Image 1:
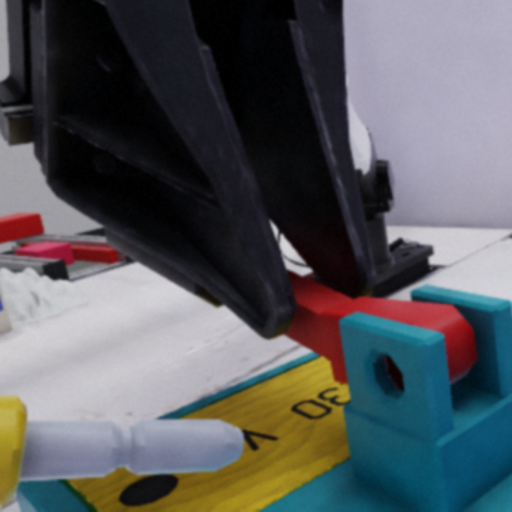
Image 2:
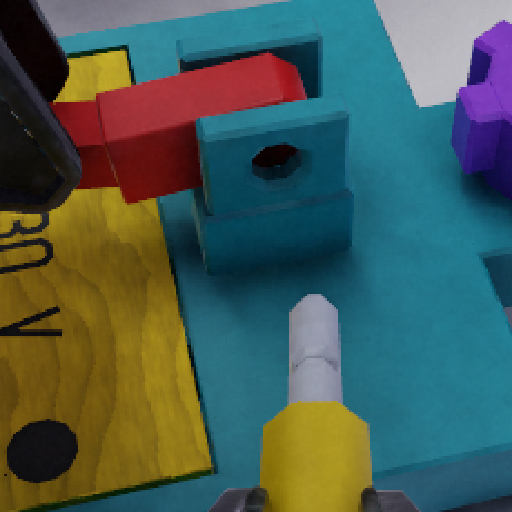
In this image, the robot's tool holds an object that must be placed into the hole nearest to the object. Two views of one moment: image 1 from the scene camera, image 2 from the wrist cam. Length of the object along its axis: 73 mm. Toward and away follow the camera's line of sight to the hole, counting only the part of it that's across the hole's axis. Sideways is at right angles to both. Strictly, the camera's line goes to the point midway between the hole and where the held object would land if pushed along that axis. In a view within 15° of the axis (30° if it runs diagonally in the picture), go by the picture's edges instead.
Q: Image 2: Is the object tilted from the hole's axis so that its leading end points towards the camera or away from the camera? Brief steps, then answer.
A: If it were straight, the object would be seen about 56° from end-on
It's seen about 34° from end-on
Its tail end leans 56 - 34 = 22° towards the camera, so its leading end points away from the camera
Answer: away
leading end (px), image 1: (239, 444)
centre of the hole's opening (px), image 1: (384, 378)
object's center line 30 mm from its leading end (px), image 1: (44, 450)
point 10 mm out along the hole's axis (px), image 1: (346, 397)
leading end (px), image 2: (314, 305)
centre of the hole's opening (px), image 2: (278, 167)
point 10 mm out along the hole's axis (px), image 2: (289, 207)
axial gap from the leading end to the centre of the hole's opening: 33.1 mm
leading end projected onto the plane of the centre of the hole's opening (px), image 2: (274, 164)
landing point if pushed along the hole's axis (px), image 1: (381, 374)
